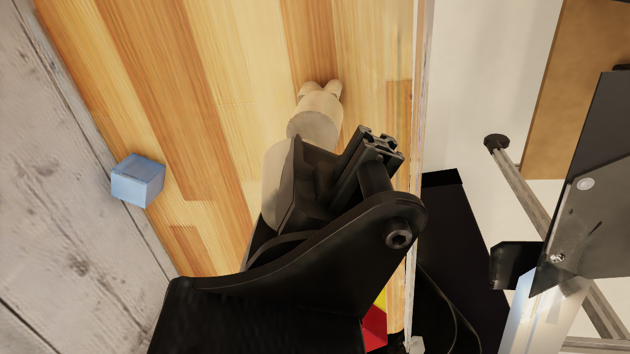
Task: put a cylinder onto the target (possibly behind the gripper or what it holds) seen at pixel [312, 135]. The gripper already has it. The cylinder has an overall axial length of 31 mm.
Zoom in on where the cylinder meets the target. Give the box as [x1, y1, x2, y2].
[240, 80, 360, 200]
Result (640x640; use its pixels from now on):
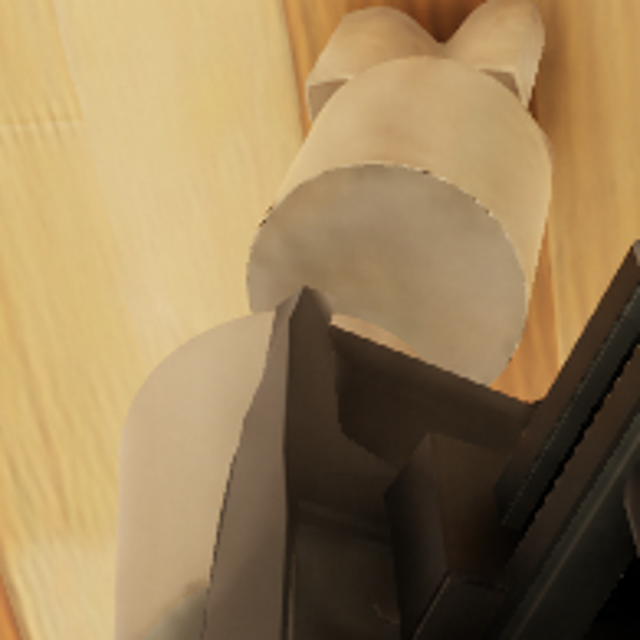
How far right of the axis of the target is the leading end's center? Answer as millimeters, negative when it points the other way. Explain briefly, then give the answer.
Leading end at [290, 447], target at [385, 297]
Gap along the axis ≈ 30.4 mm
Pushed straight on, it lands at [353, 287]
Its miss has a component of 32.8 px left
Scale that way ≈ 10.01 px/mm
Offset = 32.8 / 10.01 = 3.3 mm
Final answer: -3.3
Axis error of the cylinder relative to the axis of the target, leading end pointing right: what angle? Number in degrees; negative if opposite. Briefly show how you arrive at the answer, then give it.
Leading end at [290, 447]
10 mm back along its center line: [298, 521]
If it were straight, that would be at [265, 512]
The difference has a component of 34.1 px right
At about 12.43 px/mm, that's 34.1 / 12.43 = 2.7 mm
Its back end leans asin(2.7 / 10) = 16° that way, so its leading end points left
Final answer: -16
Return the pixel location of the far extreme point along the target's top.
[341, 410]
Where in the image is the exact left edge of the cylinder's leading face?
[124, 413]
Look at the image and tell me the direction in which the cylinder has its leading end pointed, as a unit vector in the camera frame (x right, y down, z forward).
[-0.11, -0.63, 0.77]
